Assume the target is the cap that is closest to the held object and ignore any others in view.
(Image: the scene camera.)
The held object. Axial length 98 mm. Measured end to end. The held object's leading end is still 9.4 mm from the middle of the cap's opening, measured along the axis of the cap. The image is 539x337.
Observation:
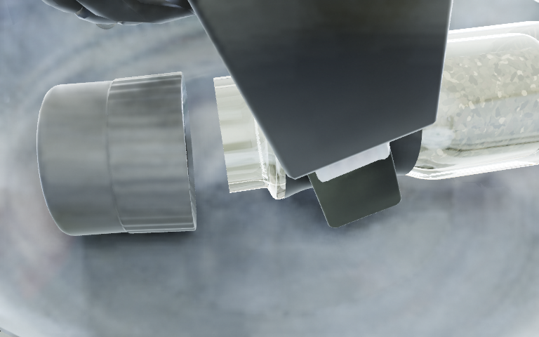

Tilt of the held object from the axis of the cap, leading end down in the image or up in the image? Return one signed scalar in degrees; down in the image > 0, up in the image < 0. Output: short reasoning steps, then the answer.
Leading end at [221, 135]
50 mm back along its center line: [388, 113]
If it were straight, that would be at [386, 124]
The difference has a component of 10.6 px up in the image
At about 3.34 px/mm, that's 10.6 / 3.34 = 3.2 mm
Its back end leans asin(3.2 / 50) = 4° that way, so its leading end points down in the image
=> +4
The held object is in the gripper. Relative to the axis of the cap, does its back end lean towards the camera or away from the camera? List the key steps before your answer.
If it were straight, the held object would be seen about 92° from end-on
It's seen about 90° from end-on
Its back end leans 92 - 90 = 2° towards the camera, so its leading end points away from the camera
=> Towards
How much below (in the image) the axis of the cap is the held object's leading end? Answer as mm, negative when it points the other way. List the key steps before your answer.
Leading end at [221, 135], cap at [189, 151]
Gap along the axis ≈ 9.4 mm
Pushed straight in, it lands at [188, 138]
Its miss has a component of 13.2 px up in the image
Scale that way ≈ 3.53 px/mm
Offset = 13.2 / 3.53 = 3.7 mm
=> -3.7
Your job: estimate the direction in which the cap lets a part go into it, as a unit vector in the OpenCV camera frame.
[-0.99, 0.08, -0.13]
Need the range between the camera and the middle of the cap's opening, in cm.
12.6 cm
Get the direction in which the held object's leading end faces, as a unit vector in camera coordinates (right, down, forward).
[-0.99, 0.14, -0.09]
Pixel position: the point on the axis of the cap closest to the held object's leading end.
[222, 148]
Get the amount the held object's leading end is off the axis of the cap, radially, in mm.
4.0 mm
